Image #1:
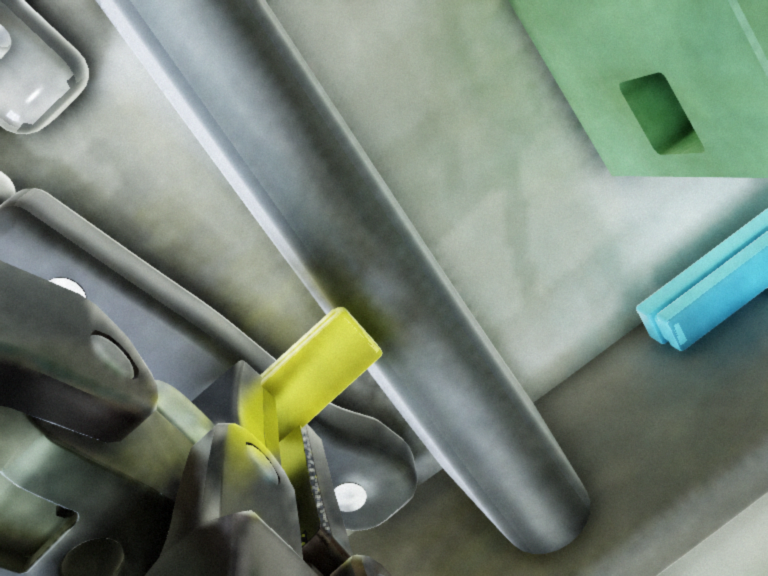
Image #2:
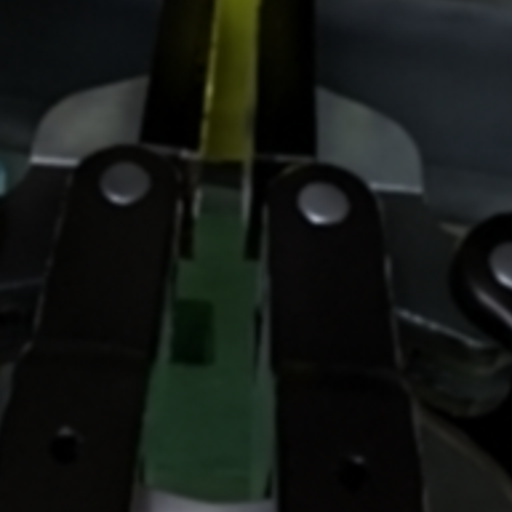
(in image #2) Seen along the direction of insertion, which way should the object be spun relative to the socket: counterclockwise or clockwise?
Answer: It should be spun clockwise.
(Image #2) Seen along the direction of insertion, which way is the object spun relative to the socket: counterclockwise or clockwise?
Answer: It's spun counterclockwise.
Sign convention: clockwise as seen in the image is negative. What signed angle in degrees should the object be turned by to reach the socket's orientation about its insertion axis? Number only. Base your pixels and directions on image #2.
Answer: -4
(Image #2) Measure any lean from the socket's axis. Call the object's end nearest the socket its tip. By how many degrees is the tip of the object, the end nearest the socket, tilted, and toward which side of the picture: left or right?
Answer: 6° to the right
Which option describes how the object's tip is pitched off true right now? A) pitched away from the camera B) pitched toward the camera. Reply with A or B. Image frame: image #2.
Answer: A
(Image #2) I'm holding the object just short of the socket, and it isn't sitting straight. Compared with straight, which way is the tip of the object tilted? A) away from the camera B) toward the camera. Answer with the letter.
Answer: A
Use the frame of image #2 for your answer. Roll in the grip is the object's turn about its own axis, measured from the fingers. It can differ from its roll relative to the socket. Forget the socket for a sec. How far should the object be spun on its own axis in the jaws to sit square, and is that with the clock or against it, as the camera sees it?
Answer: 8 degrees with the clock
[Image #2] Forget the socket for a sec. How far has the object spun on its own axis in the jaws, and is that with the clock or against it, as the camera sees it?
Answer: 8 degrees against the clock
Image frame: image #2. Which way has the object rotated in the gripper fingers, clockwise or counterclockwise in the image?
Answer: Counterclockwise
